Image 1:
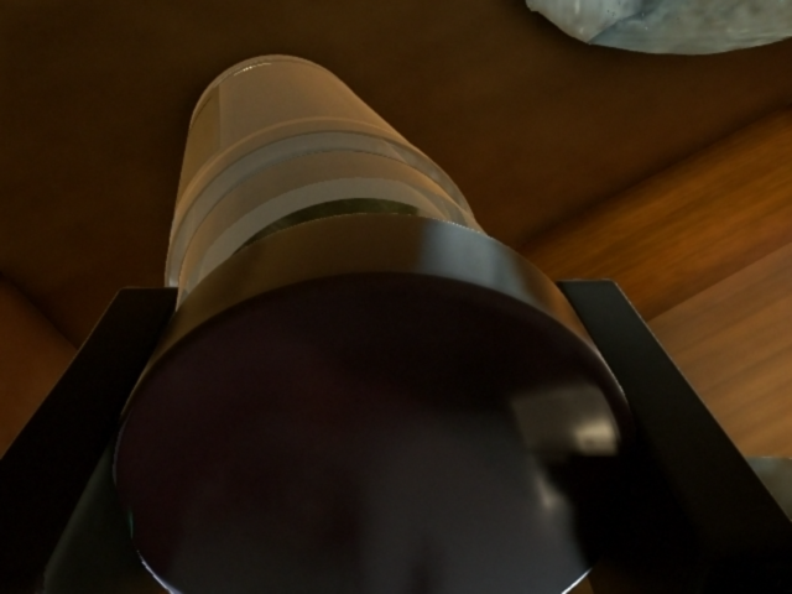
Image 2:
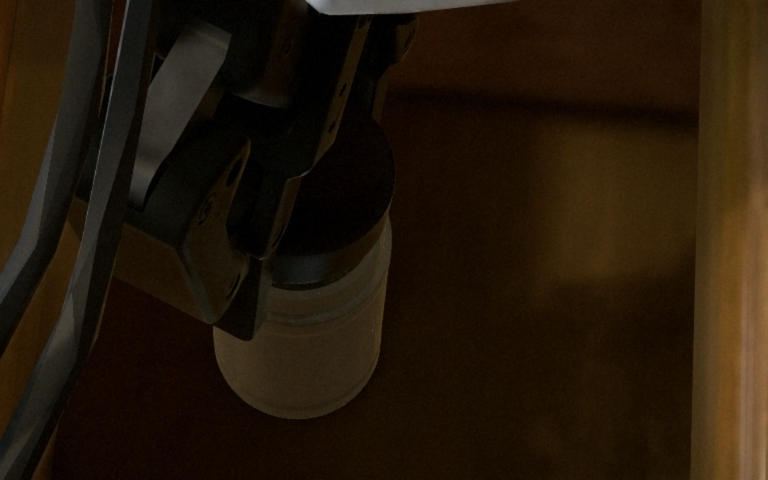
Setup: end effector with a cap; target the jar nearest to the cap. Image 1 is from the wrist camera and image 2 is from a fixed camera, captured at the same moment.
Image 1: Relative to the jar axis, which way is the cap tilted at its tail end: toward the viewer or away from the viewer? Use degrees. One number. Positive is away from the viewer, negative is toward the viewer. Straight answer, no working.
-4
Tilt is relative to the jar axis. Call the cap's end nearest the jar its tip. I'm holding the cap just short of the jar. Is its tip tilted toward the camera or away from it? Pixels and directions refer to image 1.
Away from the camera.
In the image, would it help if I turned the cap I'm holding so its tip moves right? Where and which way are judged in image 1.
No
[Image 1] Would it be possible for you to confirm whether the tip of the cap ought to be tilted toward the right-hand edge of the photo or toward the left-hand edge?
It ought to be tilted toward the left-hand edge.
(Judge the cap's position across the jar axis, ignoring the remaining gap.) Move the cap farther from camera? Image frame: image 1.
No
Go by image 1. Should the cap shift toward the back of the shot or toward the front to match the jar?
Toward the front
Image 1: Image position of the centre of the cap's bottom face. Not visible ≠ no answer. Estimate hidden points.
(377, 415)
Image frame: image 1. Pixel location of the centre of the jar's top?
(354, 343)
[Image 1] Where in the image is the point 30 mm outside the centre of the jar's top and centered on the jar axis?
(444, 575)
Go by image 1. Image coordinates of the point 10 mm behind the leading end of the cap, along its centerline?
(379, 491)
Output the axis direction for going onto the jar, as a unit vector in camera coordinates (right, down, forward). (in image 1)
[-0.27, -0.48, 0.84]
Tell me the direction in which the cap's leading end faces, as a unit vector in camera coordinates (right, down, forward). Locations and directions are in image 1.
[-0.05, -0.48, 0.87]
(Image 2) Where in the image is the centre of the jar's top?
(297, 216)
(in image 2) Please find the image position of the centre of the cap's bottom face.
(285, 194)
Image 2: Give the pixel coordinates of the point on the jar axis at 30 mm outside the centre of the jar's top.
(296, 162)
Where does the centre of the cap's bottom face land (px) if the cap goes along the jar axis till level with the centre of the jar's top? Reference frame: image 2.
(286, 211)
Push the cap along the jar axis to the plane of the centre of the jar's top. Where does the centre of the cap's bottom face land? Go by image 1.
(357, 362)
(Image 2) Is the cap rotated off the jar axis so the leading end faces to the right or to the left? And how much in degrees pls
Left, 7°
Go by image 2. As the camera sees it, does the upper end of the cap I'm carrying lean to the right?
Yes
